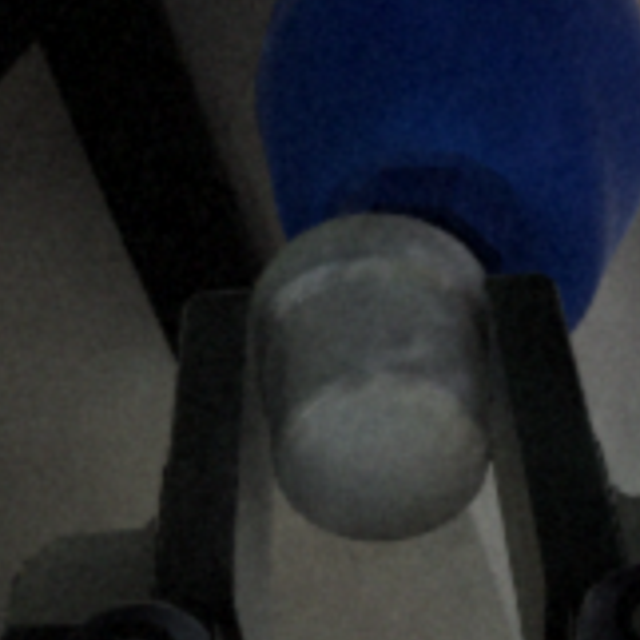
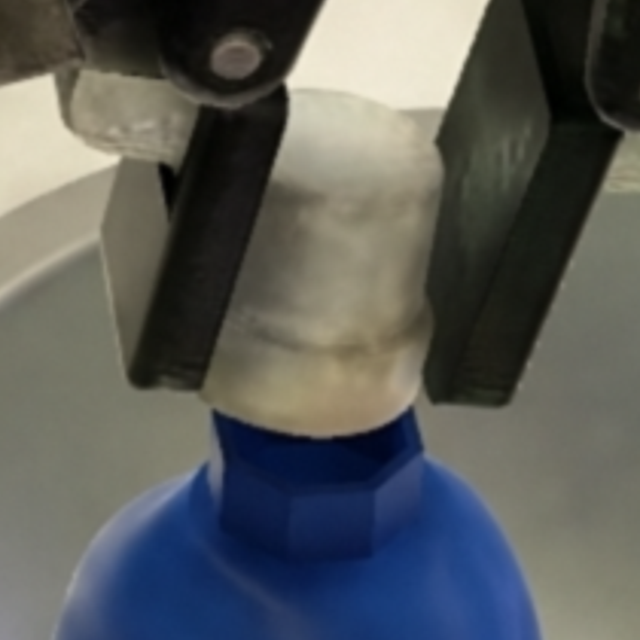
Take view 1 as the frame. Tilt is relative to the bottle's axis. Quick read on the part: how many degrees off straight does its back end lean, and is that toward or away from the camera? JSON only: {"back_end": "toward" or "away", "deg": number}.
{"back_end": "toward", "deg": 4}

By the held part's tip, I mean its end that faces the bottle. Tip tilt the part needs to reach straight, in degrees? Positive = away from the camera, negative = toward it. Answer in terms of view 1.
-4°

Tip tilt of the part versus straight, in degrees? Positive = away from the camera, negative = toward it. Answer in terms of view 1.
+4°

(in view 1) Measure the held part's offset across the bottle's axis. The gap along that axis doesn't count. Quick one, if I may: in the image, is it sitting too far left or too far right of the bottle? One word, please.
left

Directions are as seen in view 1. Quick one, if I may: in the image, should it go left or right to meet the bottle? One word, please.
right

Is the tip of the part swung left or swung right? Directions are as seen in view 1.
It's swung left.
